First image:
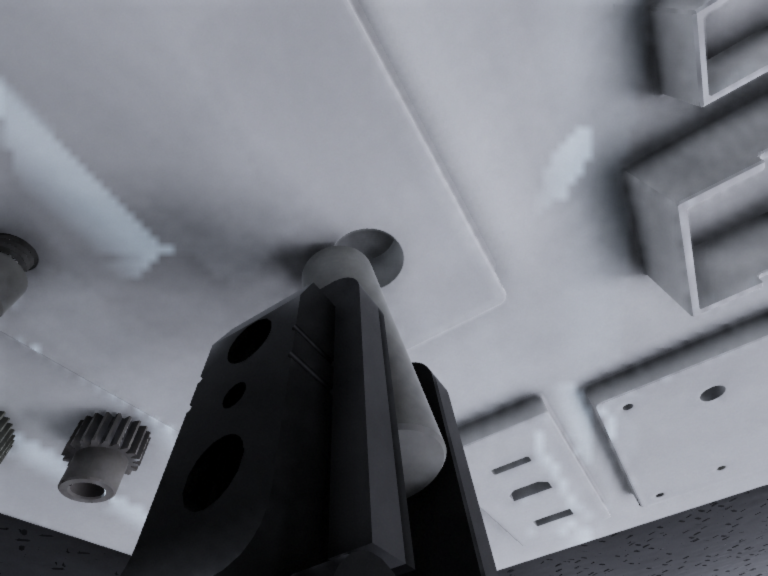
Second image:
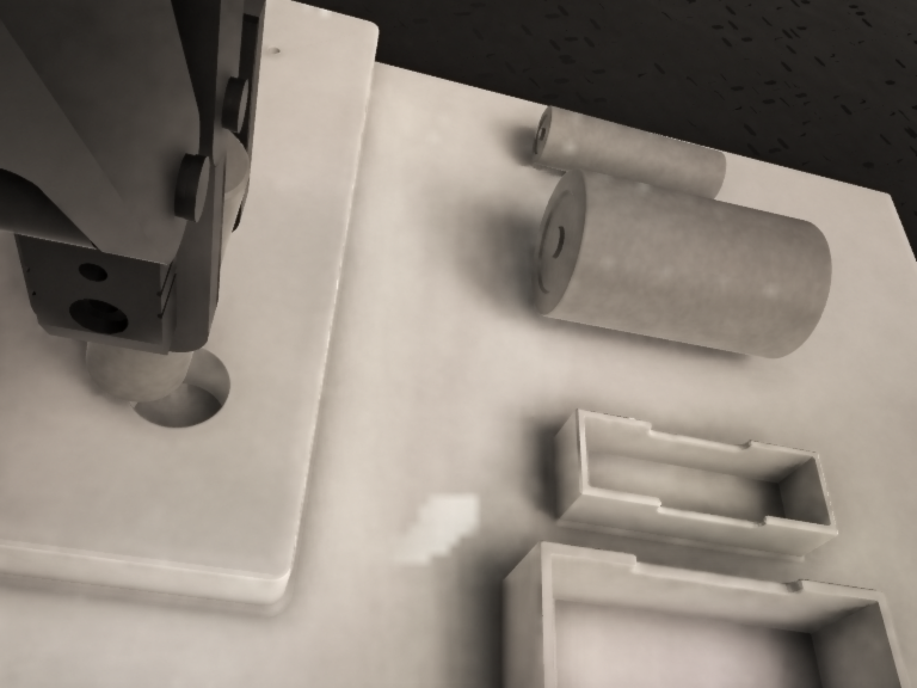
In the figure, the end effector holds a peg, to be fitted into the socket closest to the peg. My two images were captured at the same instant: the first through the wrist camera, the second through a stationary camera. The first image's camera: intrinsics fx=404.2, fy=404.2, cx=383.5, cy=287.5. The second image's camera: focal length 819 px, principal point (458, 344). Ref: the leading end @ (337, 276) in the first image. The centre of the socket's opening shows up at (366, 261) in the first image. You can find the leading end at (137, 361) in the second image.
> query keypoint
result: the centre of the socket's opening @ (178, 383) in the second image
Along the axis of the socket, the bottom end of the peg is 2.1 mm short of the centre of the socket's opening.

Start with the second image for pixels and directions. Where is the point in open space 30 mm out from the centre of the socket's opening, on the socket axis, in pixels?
(178, 272)
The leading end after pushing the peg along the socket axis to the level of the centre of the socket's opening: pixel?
(138, 368)
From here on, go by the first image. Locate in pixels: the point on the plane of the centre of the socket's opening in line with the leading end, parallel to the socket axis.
(337, 271)
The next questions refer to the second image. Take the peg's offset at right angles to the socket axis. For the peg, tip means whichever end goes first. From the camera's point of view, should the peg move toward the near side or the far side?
Toward the near side.
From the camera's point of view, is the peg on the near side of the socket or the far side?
The far side.
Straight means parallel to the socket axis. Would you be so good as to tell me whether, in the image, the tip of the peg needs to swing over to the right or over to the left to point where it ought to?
It needs to swing 9° over to the right.
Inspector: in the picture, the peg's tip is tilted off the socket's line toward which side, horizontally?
Left
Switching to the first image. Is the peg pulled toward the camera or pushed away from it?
pushed
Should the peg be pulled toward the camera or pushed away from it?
pulled
